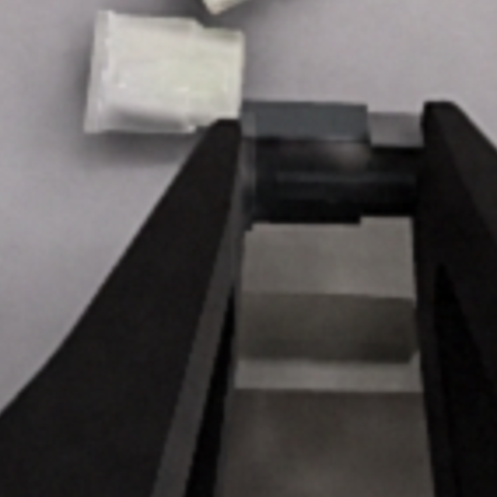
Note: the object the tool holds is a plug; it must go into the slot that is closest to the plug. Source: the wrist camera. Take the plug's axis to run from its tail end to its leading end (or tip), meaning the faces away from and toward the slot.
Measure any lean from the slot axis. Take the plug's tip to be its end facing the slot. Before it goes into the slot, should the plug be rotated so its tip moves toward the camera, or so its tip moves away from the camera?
It should be rotated so its tip moves toward the camera.
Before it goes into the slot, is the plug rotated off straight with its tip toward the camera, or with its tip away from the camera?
It's rotated with its tip away from the camera.
